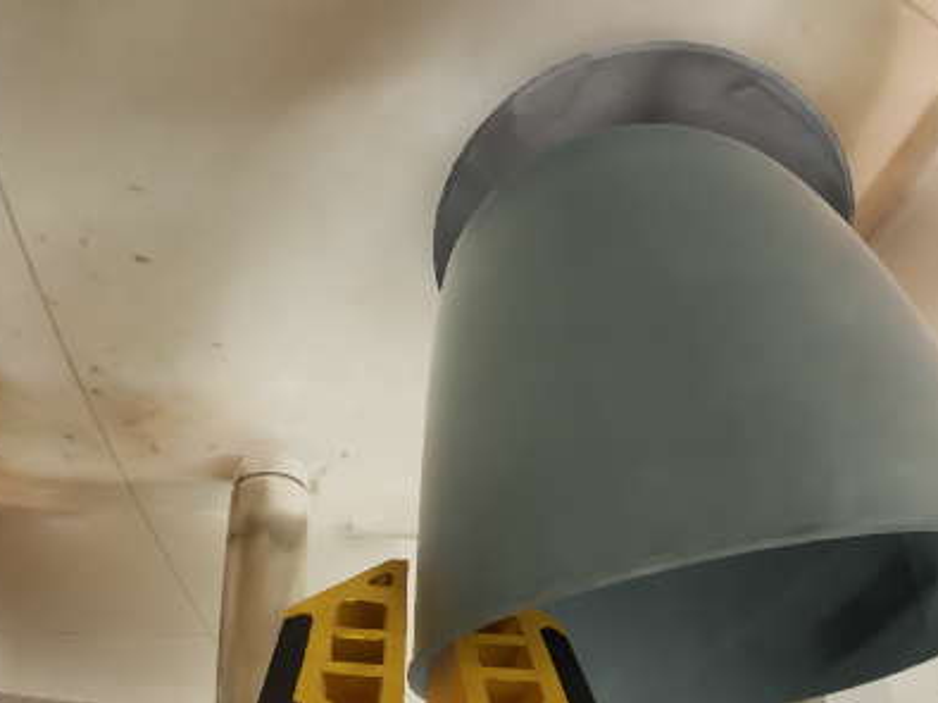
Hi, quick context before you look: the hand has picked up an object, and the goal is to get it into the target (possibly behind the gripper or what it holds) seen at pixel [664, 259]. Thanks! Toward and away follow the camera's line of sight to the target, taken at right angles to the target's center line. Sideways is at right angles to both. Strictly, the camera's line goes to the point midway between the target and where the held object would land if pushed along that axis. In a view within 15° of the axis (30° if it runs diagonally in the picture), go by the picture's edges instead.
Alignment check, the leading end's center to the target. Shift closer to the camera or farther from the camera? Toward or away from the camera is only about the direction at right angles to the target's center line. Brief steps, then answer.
Leading end at (643, 298), target at (664, 259)
Gap along the axis ≈ 7.7 mm
Pushed straight in, it lands at (637, 286)
Its miss has a component of 11.6 px farther from the camera
Scale that way ≈ 1.91 px/mm
Offset = 11.6 / 1.91 = 6.1 mm
So: Closer
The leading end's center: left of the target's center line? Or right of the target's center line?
Left
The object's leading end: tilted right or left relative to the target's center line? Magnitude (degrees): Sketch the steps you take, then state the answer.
Leading end at (643, 298)
50 mm back along its center line: (675, 396)
If it were straight, that would be at (687, 393)
The difference has a component of 12.3 px left
At about 2.82 px/mm, that's 12.3 / 2.82 = 4.4 mm
Its back end leans asin(4.4 / 50) = 5° that way, so its leading end points right
So: Right, 5°
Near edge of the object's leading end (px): (544, 149)
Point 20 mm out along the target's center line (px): (683, 291)
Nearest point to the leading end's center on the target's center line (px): (671, 271)
